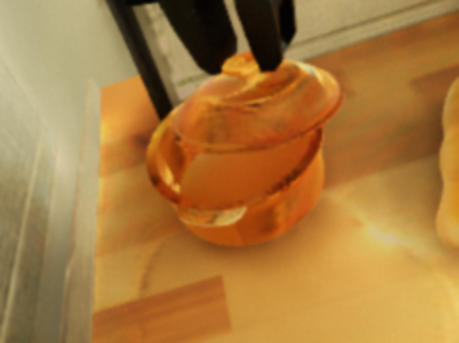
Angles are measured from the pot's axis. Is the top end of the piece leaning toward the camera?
No
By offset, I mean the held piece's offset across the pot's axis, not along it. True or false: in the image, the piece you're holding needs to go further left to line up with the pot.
True
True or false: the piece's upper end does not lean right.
false
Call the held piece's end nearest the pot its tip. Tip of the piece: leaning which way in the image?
Left
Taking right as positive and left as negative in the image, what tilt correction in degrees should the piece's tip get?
3°
